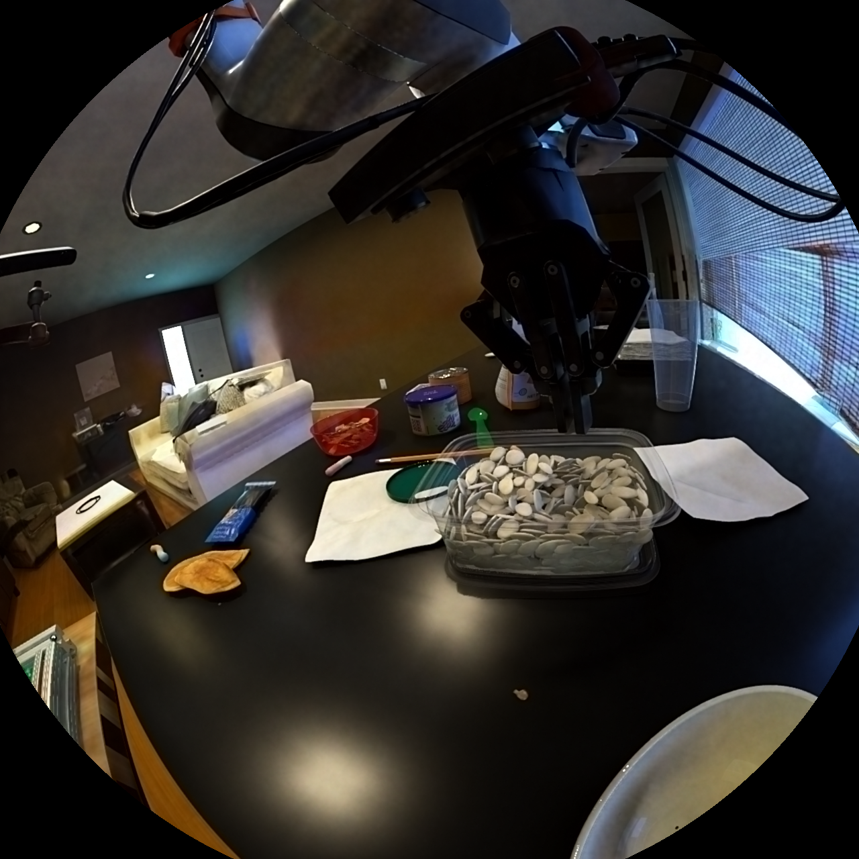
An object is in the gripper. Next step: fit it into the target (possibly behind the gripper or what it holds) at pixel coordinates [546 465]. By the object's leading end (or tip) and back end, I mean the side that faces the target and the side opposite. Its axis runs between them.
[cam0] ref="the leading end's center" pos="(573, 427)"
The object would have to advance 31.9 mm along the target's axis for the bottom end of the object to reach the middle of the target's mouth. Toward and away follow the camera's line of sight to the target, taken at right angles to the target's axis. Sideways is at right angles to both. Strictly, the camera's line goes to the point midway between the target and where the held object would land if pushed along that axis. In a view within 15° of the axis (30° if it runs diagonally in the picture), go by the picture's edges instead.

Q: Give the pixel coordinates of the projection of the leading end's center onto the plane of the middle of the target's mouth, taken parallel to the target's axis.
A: (573, 468)

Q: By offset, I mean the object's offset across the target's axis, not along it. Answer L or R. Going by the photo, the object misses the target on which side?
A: R

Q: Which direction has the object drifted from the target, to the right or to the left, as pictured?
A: It has drifted to the right.

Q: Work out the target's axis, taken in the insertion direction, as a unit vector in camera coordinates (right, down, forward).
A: [0.18, 0.92, 0.34]

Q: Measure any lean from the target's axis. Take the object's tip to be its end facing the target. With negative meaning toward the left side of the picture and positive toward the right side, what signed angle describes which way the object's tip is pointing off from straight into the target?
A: +14°

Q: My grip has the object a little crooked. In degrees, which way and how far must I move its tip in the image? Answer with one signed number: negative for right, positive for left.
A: 14°

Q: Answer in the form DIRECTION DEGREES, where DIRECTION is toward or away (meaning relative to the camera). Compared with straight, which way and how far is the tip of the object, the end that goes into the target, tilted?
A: away 7

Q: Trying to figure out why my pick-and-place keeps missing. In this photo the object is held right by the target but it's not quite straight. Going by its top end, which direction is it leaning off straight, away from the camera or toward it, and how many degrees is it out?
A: Toward the camera, 7°

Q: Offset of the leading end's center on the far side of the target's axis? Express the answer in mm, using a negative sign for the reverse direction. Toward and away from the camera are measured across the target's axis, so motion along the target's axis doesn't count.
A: -5.2

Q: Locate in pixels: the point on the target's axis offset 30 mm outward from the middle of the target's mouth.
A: (545, 428)

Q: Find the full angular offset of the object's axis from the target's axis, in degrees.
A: 16
